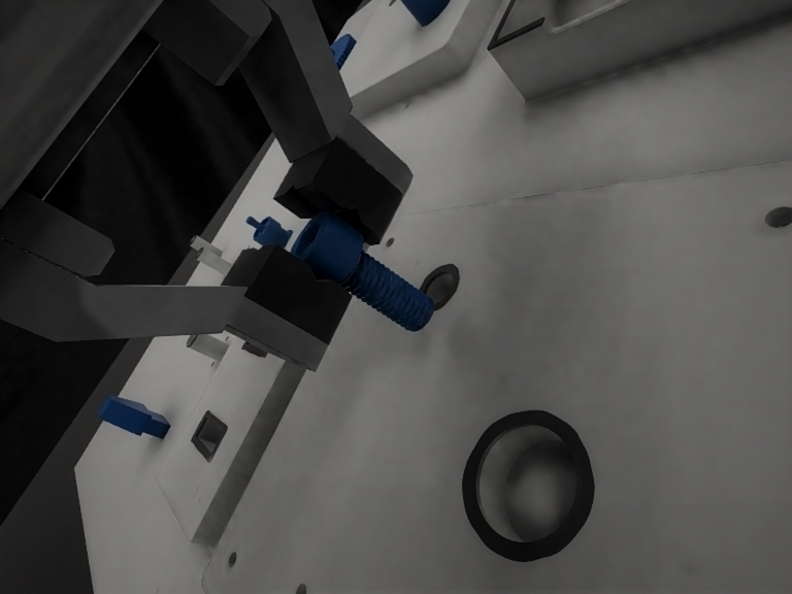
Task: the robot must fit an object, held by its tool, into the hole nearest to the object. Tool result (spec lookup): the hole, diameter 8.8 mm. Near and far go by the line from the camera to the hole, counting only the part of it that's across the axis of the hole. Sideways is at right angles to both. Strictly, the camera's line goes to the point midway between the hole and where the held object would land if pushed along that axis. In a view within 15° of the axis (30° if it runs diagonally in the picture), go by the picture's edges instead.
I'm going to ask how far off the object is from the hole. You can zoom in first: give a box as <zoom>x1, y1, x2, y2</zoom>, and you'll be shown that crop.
<zoom>310, 200, 530, 420</zoom>
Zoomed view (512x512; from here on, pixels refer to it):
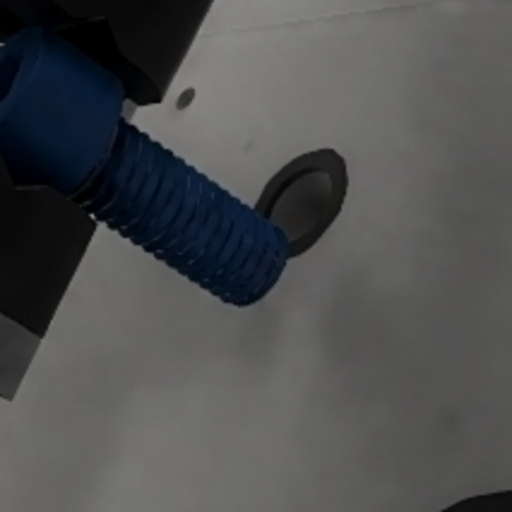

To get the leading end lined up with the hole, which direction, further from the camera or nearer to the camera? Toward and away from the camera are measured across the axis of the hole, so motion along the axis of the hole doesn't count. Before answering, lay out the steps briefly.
Leading end at (256, 267), hole at (296, 204)
Gap along the axis ≈ 7.6 mm
Pushed straight in, it lands at (310, 306)
Its miss has a component of 71.5 px nearer to the camera
Scale that way ≈ 6.5 px/mm
Offset = 71.5 / 6.5 = 11.0 mm
Answer: further

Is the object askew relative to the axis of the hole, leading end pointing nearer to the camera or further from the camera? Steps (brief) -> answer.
If it were straight, the object would be seen about 53° from end-on
It's seen about 58° from end-on
Its rear end leans 58 - 53 = 5° further from the camera, so its leading end points nearer to the camera
Answer: nearer

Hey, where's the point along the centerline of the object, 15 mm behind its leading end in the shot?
(125, 180)

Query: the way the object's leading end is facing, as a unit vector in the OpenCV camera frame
[0.73, 0.49, 0.47]

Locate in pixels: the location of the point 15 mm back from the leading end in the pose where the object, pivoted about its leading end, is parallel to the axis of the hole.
(133, 181)
